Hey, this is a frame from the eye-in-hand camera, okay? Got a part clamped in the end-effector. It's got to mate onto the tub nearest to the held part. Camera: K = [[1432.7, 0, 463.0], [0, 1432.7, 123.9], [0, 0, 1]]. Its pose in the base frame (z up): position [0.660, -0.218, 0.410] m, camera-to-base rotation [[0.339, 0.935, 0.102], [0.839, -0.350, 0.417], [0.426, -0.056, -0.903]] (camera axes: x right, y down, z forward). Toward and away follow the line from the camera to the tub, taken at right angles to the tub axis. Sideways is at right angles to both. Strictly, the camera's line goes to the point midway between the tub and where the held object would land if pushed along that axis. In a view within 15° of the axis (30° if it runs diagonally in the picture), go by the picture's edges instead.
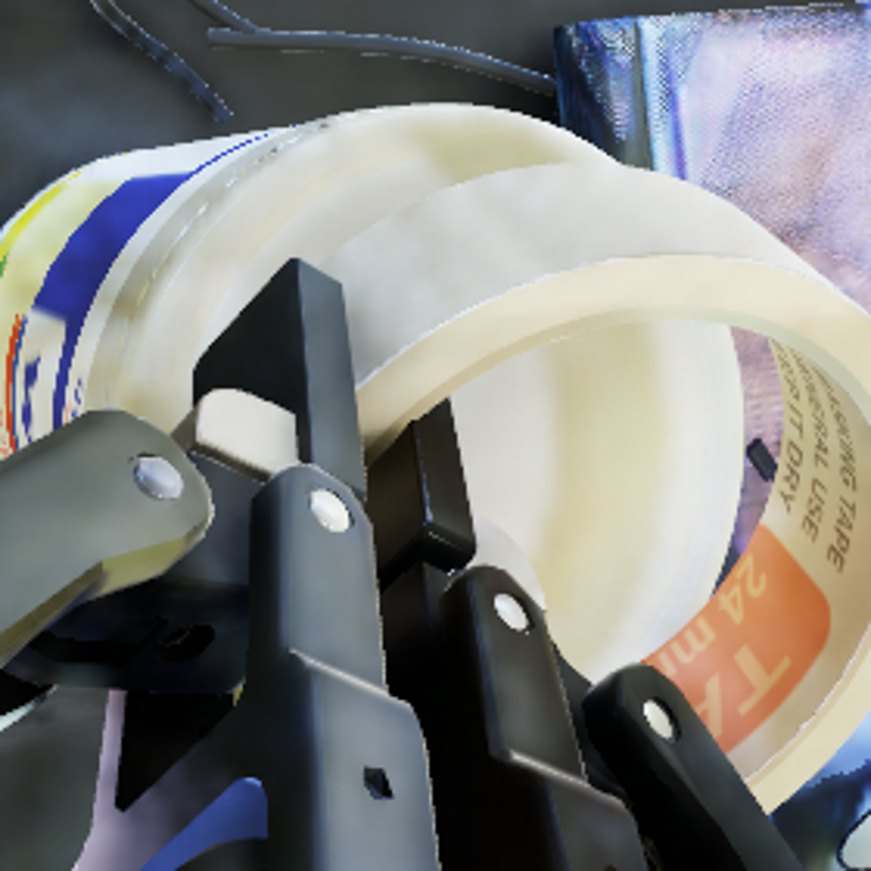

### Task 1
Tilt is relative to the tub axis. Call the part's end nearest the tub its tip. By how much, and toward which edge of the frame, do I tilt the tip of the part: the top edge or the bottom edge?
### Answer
23° toward the bottom edge

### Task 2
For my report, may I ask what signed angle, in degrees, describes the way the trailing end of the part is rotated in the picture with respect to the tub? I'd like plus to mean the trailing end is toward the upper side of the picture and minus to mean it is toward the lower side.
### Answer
-23°

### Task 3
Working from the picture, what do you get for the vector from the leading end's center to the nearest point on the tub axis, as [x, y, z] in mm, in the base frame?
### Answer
[-1.3, 0.3, 0.0]

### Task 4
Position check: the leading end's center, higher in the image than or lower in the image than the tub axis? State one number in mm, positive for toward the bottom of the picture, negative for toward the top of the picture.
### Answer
1.1

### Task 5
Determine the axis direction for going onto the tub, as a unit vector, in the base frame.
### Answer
[0.00, 0.00, -1.00]

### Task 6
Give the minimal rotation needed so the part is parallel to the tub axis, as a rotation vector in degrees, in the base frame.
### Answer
[-14, -18, 0]

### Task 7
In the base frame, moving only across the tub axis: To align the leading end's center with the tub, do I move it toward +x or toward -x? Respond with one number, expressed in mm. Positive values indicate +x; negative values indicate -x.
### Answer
-1.3

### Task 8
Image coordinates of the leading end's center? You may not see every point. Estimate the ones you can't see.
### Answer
[529, 483]

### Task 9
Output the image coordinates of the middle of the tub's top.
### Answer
[465, 452]

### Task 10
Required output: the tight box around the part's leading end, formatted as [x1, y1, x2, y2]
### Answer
[186, 161, 834, 764]

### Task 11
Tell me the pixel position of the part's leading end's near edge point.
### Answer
[218, 378]

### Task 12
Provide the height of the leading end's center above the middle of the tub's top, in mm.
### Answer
20.7

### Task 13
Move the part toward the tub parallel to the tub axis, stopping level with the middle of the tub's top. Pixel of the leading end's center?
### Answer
[466, 460]
